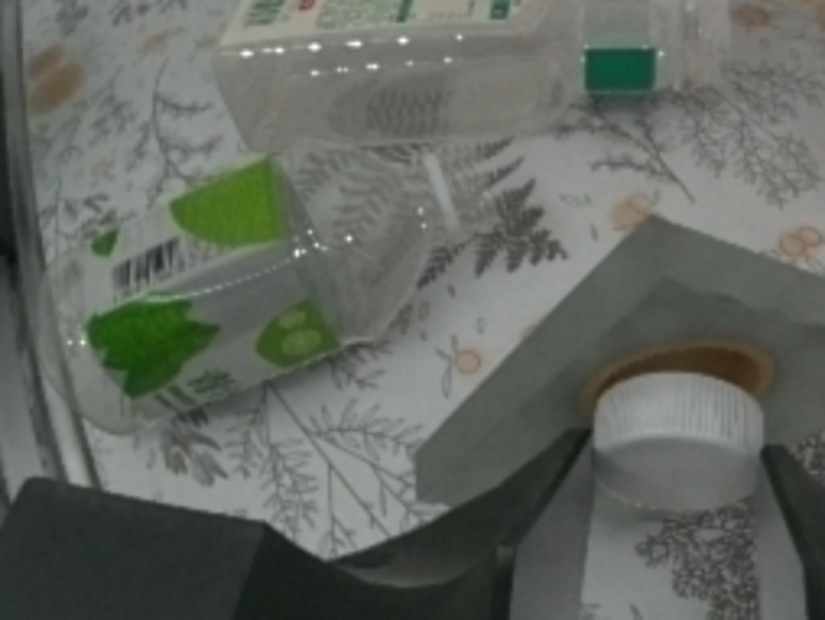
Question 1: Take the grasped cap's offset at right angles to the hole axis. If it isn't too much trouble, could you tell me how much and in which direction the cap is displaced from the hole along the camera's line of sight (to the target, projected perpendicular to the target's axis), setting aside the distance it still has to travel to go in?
3.0 mm away from the camera

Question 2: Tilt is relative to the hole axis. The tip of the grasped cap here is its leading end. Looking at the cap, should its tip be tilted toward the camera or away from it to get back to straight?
toward

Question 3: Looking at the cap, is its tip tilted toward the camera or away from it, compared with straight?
away

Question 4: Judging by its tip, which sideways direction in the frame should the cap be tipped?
Left

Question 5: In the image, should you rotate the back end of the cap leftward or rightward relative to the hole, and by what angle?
Rightward, 13°
